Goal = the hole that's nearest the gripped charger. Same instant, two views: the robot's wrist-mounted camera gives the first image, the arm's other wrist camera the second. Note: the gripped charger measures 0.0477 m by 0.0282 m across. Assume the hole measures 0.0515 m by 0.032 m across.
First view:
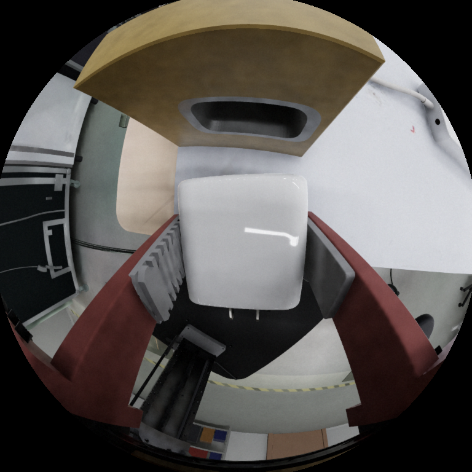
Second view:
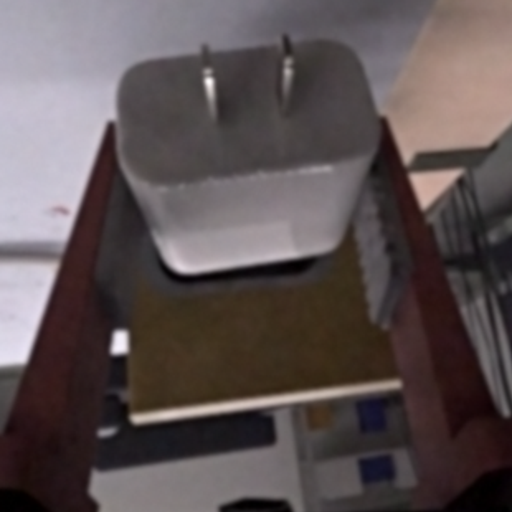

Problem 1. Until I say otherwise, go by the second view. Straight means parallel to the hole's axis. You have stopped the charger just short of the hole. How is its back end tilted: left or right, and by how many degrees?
Left, 9°

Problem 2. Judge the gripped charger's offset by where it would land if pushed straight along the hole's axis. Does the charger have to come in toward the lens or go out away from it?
out

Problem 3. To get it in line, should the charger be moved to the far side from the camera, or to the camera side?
To the far side from the camera, 8.1 mm.

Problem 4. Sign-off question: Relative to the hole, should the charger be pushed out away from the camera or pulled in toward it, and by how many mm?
Out away from the camera, 8.1 mm

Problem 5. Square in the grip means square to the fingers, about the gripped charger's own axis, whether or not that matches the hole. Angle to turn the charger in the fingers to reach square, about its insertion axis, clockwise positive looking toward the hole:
+8°
